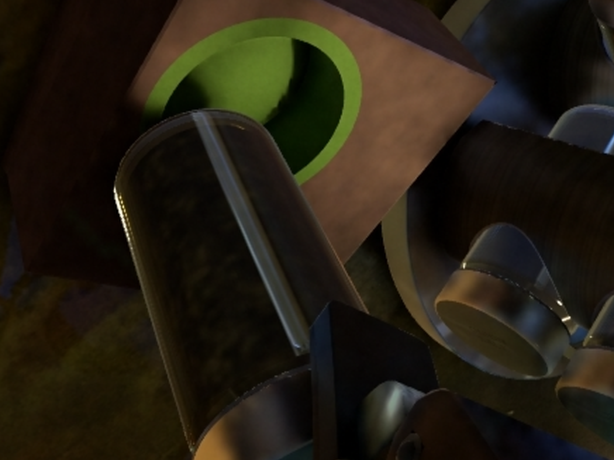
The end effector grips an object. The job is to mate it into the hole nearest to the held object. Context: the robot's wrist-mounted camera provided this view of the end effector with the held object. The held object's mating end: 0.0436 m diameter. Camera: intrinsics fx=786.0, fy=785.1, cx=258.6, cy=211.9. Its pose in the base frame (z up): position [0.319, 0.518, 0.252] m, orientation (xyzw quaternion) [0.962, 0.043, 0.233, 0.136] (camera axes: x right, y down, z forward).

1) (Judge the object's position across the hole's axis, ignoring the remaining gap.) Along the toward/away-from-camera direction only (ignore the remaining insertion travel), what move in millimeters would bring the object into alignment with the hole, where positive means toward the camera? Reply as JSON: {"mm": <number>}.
{"mm": 6.4}
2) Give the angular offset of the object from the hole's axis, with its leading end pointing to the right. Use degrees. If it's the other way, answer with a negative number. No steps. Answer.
0
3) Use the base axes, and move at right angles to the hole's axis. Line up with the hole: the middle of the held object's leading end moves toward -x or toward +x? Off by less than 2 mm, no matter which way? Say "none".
+x
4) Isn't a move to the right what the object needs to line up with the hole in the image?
Yes
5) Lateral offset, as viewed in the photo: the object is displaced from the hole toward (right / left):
Left
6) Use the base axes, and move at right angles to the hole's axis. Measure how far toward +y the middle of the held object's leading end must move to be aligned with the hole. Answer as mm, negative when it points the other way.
15.0
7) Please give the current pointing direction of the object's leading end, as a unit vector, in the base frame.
[0.01, 0.43, -0.90]
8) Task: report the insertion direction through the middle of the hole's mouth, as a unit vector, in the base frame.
[0.00, 0.44, -0.90]
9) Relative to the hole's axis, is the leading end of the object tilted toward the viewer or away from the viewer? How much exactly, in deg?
away, 1°
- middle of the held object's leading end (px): (195, 172)
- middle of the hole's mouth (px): (254, 122)
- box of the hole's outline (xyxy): [159, 36, 343, 195]
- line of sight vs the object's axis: 43°
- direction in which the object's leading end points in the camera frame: [-0.32, -0.67, 0.67]
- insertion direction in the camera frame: [-0.33, -0.68, 0.66]
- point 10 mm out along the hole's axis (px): (267, 146)
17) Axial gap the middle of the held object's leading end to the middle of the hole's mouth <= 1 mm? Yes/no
yes
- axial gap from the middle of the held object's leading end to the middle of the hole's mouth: 0.7 mm
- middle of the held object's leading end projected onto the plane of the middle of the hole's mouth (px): (195, 170)
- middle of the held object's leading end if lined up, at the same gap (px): (255, 123)
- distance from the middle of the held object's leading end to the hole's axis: 20.2 mm
